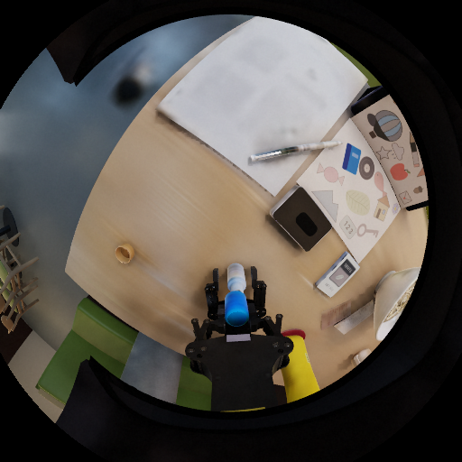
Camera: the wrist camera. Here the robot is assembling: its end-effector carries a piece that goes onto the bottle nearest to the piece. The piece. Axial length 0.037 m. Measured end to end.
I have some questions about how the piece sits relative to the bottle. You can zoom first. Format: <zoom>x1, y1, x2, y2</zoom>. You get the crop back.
<zoom>180, 250, 280, 350</zoom>
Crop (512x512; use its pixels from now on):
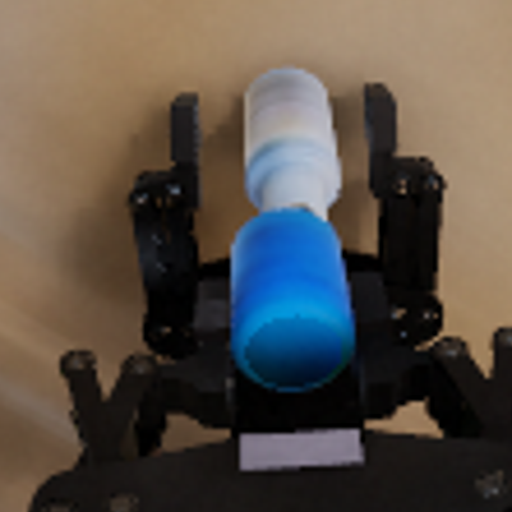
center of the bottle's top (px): (296, 223)
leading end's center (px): (286, 253)
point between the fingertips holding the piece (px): (290, 311)
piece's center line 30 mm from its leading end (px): (292, 330)
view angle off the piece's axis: 34 degrees
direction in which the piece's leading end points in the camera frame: [-0.02, -0.21, 0.98]
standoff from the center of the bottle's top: 19.3 mm
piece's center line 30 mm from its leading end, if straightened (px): (292, 345)
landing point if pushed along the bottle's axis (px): (282, 203)
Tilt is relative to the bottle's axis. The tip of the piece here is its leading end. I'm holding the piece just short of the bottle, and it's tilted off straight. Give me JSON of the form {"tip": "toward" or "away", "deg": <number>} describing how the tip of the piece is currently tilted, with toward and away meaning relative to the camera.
{"tip": "away", "deg": 8}
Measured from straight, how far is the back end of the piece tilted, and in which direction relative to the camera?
8°, toward the camera
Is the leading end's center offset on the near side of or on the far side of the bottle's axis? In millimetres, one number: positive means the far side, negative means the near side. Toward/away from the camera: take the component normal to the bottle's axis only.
-7.2
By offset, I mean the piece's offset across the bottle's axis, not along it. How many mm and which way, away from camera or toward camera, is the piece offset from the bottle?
7.2 mm toward the camera.
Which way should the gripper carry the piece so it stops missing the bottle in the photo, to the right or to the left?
It should carry it to the right.
